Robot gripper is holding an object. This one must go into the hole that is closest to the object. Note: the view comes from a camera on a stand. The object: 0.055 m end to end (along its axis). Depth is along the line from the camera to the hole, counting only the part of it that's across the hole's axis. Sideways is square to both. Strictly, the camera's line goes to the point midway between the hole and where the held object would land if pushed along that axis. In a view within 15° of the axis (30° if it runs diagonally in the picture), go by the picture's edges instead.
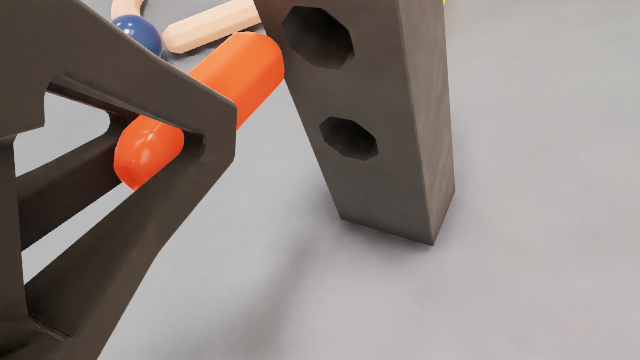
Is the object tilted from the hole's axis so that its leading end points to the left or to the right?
right

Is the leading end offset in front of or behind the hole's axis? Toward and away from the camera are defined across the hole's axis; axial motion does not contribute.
behind

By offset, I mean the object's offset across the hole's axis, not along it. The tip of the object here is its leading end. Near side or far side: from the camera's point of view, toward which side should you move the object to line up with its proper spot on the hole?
Near side

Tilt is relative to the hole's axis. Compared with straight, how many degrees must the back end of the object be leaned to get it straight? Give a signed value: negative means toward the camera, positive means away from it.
+8.8°

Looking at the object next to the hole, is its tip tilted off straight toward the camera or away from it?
Its tip is tilted off away from the camera.

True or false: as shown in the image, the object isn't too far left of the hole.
False

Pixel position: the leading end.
(265, 51)

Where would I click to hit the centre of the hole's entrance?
(317, 39)

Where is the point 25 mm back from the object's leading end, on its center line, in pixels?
(213, 102)

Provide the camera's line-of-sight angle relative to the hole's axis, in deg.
50.4

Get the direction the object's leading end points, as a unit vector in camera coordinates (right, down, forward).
[0.46, -0.66, 0.60]

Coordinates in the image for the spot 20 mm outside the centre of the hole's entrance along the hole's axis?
(283, 90)

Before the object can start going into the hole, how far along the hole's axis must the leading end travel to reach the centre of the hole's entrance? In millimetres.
6.9 mm

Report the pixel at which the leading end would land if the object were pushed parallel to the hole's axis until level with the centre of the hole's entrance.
(277, 35)

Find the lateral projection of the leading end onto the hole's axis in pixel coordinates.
(306, 56)

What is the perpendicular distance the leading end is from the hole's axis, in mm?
13.4
